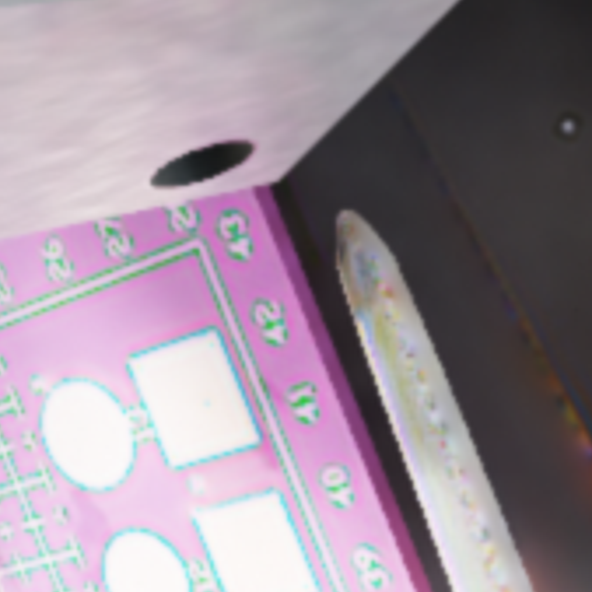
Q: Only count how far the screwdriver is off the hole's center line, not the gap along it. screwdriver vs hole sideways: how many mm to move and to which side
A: 7.9 mm, left

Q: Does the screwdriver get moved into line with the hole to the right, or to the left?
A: left

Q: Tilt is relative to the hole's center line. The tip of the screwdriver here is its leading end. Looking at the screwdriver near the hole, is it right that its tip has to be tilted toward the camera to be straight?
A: Yes

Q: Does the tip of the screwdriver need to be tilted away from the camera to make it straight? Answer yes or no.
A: no

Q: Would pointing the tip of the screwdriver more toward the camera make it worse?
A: No
